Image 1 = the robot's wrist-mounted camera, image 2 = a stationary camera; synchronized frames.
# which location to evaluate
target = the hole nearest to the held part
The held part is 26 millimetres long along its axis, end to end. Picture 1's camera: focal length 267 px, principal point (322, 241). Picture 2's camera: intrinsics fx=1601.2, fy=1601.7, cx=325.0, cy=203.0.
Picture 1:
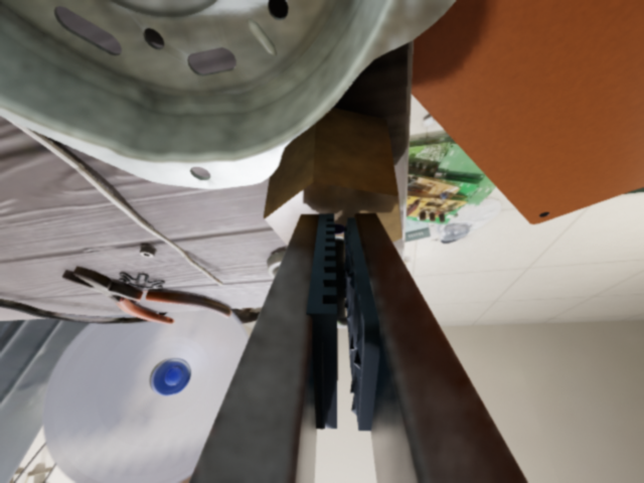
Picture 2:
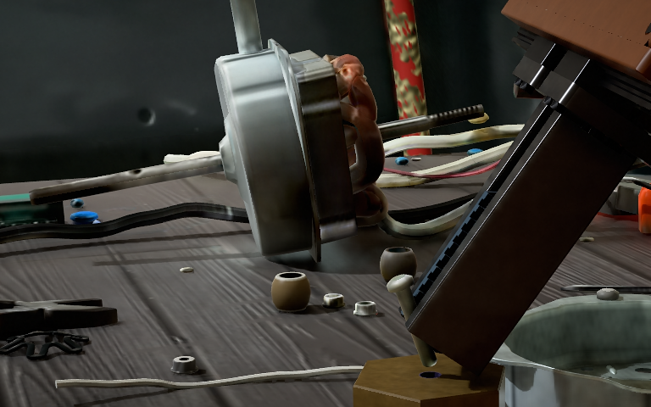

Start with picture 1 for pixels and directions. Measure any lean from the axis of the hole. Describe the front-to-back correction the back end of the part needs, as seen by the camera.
Leaning toward the camera
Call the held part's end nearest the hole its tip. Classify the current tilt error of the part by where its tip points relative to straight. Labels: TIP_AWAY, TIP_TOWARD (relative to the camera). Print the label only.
TIP_TOWARD
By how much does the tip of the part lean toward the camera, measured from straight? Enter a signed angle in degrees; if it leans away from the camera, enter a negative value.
19.5°
